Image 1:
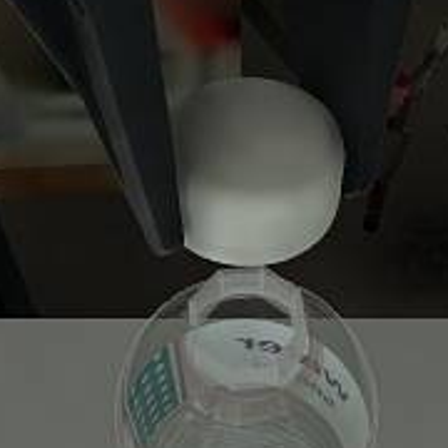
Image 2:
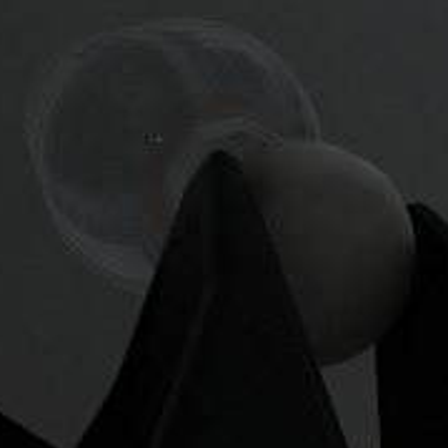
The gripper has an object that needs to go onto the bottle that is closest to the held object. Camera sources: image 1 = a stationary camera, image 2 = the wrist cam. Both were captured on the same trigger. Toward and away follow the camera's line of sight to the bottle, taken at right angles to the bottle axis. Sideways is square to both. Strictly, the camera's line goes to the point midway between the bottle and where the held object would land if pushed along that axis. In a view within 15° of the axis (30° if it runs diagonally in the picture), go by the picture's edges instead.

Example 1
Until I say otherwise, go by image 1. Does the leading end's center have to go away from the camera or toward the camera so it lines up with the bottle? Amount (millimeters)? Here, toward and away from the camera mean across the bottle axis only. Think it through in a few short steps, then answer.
Image 1: leading end at (247, 190), bottle at (246, 315)
Image 2: leading end at (294, 240), bottle at (241, 185)
Let g be the gap along the axis, d the offset away from image 1's camera, and s the offset to the right in image 1
s ≈ -0.5 mm
In image 1 it looks 19.3 mm out along the axis: 0.5 g + 0.87 d = 19.3
In image 2 it looks 3.4 mm across the axis (down is positive): 0.98 d - 0.19 s = 3.4
Solving: g = 32.7 mm, d = 3.4 mm
Answer: Toward, 3.4 mm
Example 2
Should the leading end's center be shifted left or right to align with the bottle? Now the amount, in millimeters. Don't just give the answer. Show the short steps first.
Leading end at (247, 190), bottle at (246, 315)
Gap along the axis ≈ 33.1 mm
Pushed straight on, it lands at (244, 300)
Its miss has a component of 2.5 px left
Scale that way ≈ 5.25 px/mm
Offset = 2.5 / 5.25 = 0.5 mm
Answer: Right, 0.5 mm
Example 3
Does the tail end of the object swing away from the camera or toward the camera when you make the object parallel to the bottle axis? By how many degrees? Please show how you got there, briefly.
If it were straight, the object would be seen about 39° from end-on
It's seen about 40° from end-on
Its tail end leans 40 - 39 = 1° away from the camera, so its leading end points toward the camera
Answer: Toward, 1°
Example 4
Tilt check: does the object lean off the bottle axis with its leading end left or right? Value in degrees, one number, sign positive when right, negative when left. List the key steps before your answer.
Leading end at (247, 190)
10 mm back along its center line: (250, 146)
If it were straight, that would be at (249, 147)
The difference has a component of 1.1 px right
At about 6.85 px/mm, that's 1.1 / 6.85 = 0.2 mm
Its tail end leans asin(0.2 / 10) = 1° that way, so its leading end points left
Answer: -1
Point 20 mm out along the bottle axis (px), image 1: (248, 256)
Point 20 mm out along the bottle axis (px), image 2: (276, 203)
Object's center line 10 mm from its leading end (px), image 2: (318, 257)
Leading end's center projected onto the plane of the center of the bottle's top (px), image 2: (231, 201)
